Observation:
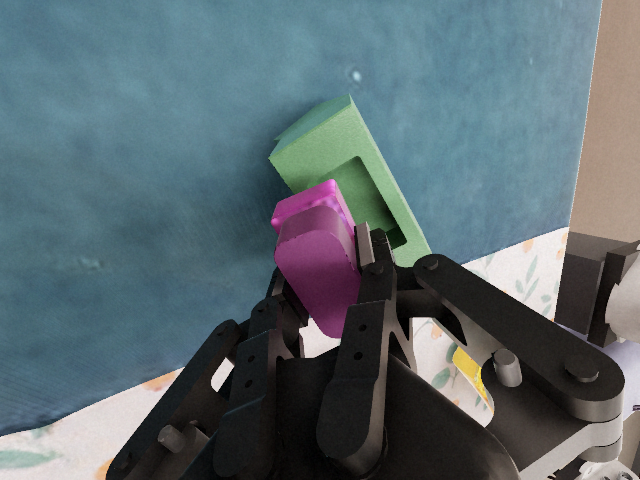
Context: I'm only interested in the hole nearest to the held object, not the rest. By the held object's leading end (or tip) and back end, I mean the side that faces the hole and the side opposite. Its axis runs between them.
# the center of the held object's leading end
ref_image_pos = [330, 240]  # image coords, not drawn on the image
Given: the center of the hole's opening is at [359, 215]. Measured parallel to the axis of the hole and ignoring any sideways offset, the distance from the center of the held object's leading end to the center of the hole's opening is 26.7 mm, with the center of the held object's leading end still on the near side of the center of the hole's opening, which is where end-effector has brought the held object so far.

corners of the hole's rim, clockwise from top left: [305, 185], [358, 154], [408, 242], [360, 264]
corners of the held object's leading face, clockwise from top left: [275, 202], [334, 177], [378, 273], [327, 290]
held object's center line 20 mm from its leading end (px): [329, 262]
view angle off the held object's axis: 32°
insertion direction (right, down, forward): [0.06, -0.52, 0.85]
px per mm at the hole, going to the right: 1.7
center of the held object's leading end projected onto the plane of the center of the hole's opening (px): [331, 217]
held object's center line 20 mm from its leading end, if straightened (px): [329, 262]
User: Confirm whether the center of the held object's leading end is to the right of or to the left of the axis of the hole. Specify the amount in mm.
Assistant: 17.0 mm left
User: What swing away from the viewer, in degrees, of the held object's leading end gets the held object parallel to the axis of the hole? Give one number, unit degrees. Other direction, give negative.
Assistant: 0
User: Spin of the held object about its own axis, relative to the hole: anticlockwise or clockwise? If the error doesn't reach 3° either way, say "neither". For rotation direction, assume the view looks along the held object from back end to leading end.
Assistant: clockwise
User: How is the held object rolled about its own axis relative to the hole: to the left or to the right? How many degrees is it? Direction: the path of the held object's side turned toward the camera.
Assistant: 7° right
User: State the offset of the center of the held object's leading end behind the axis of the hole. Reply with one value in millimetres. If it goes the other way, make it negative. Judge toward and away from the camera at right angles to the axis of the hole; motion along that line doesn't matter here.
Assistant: 1.1
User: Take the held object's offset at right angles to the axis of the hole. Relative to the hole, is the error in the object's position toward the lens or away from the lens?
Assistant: Away from the lens
